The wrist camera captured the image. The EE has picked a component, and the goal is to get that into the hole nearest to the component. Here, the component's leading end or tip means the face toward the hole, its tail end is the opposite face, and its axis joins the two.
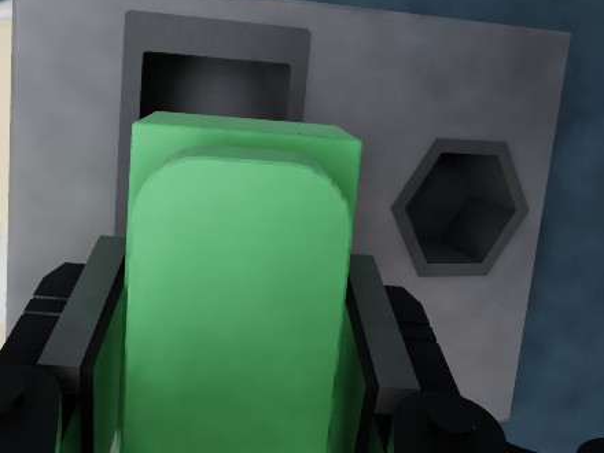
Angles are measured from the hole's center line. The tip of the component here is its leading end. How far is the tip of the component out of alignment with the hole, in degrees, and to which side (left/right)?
16 degrees, right

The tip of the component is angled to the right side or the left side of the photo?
It is angled to the right side.

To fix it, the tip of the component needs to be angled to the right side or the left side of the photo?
It needs to be angled to the left side.

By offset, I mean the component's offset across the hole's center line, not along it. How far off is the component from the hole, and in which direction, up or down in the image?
9.2 mm down

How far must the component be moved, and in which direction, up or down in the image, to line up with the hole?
9.2 mm up

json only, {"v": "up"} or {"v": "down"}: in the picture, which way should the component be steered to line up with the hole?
{"v": "up"}

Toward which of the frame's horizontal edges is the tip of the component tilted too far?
Toward the bottom edge

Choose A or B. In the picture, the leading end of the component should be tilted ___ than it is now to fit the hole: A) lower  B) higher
B

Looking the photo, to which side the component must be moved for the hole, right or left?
Right

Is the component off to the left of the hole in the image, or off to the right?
It's off to the left.
